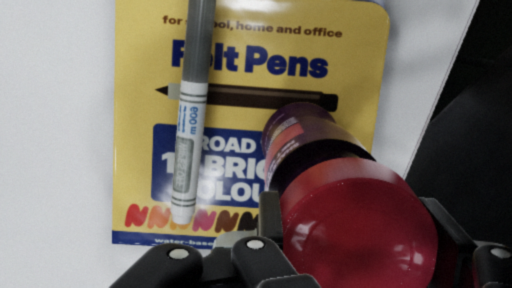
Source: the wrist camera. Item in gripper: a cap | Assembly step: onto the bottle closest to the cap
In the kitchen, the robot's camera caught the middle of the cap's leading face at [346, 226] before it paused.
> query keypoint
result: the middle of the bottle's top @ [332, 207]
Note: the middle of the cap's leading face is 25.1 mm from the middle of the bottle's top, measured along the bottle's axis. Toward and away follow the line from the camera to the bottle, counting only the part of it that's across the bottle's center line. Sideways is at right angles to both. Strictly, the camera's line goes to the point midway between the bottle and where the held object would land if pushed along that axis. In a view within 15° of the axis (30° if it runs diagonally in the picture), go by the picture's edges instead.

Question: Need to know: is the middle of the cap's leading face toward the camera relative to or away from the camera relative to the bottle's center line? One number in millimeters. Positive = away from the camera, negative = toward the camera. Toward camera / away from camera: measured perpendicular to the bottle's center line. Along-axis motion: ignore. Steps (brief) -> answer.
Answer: Leading end at [346, 226], bottle at [332, 207]
Gap along the axis ≈ 25.1 mm
Pushed straight on, it lands at [332, 199]
Its miss has a component of 7.2 px toward the camera
Scale that way ≈ 2.36 px/mm
Offset = 7.2 / 2.36 = 3.1 mm
Final answer: -3.1
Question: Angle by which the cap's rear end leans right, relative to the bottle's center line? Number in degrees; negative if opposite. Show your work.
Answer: Leading end at [346, 226]
20 mm back along its center line: [356, 256]
If it were straight, that would be at [360, 254]
The difference has a component of 4.1 px left
At about 3.36 px/mm, that's 4.1 / 3.36 = 1.2 mm
Its rear end leans asin(1.2 / 20) = 3° that way, so its leading end points right
Final answer: -3
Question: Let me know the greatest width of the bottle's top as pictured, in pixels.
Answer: 107 px
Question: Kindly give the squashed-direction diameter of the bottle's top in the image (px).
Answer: 97 px
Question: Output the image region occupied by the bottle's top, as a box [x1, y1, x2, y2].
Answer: [279, 156, 385, 255]
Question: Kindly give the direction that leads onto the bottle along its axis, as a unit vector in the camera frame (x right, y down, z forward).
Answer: [-0.03, -0.26, 0.97]
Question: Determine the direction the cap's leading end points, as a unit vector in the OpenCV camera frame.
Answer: [0.03, -0.27, 0.96]
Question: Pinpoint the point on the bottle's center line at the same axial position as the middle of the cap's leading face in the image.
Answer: [346, 235]
